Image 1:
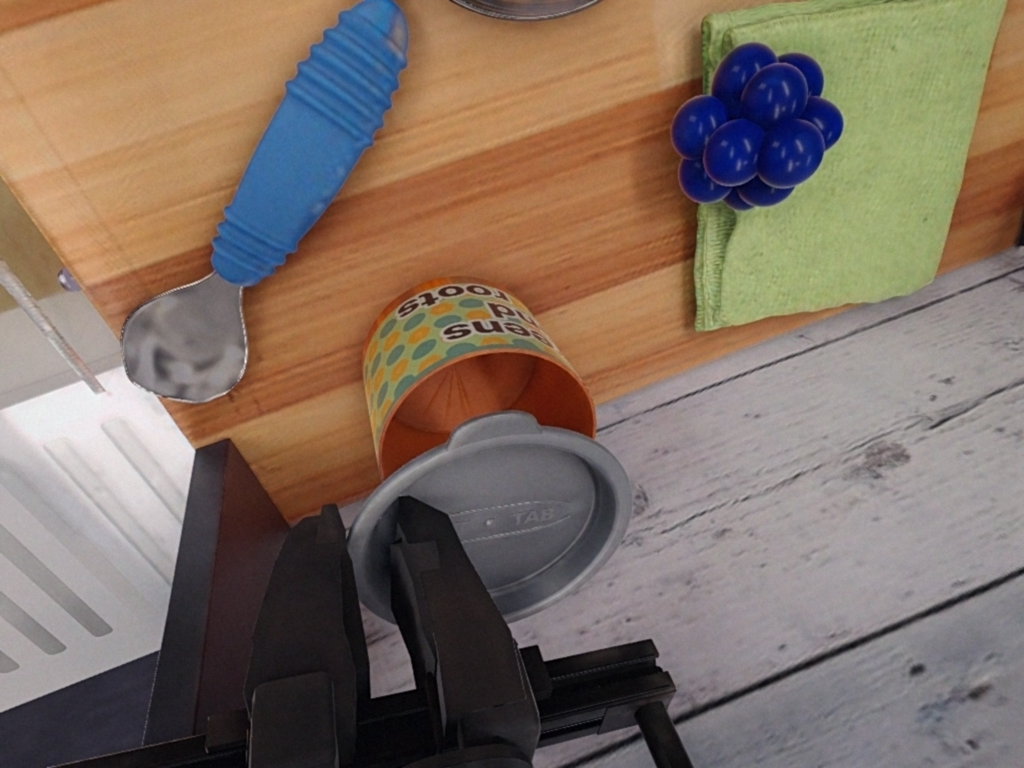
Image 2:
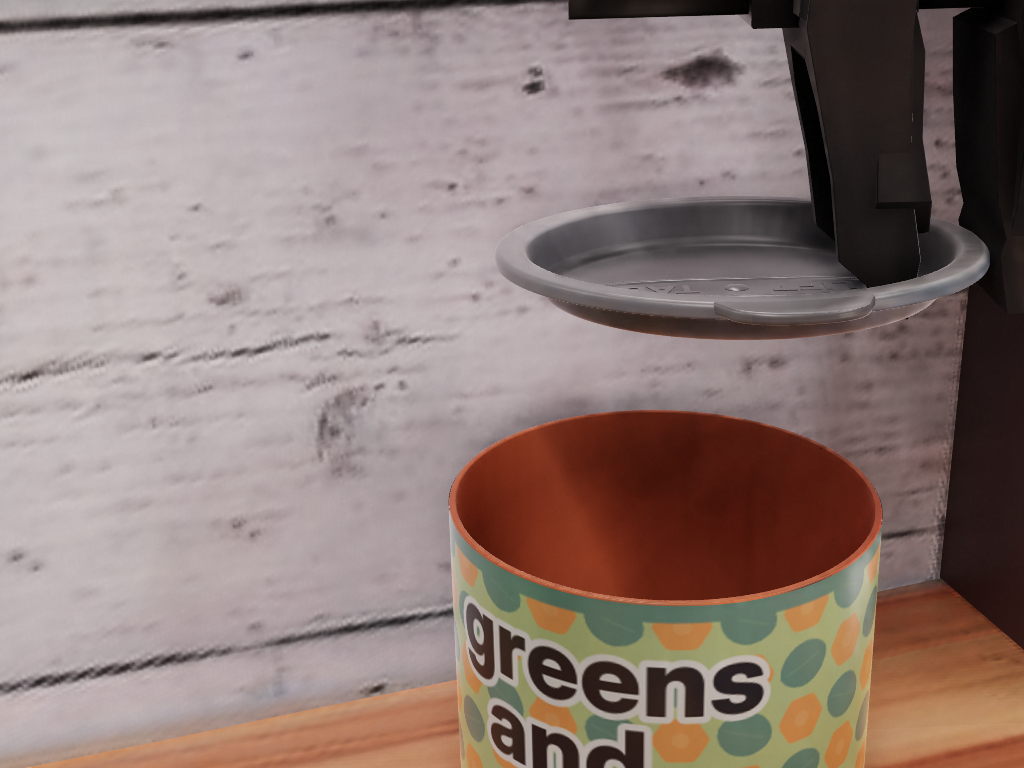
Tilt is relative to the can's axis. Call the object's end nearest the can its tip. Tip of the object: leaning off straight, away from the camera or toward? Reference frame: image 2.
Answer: Toward
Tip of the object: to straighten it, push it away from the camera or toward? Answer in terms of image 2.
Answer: Away
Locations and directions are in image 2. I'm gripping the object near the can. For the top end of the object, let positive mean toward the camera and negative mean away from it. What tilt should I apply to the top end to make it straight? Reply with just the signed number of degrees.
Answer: 4.9
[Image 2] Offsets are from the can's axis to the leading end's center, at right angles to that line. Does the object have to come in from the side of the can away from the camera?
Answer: No
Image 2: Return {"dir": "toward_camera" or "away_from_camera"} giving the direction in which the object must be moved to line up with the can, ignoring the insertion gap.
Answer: {"dir": "away_from_camera"}
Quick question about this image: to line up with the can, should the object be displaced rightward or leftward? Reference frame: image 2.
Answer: It should be displaced leftward.
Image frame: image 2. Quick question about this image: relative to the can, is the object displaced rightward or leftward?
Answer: It's displaced rightward.
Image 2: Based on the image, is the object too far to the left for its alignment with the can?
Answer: No
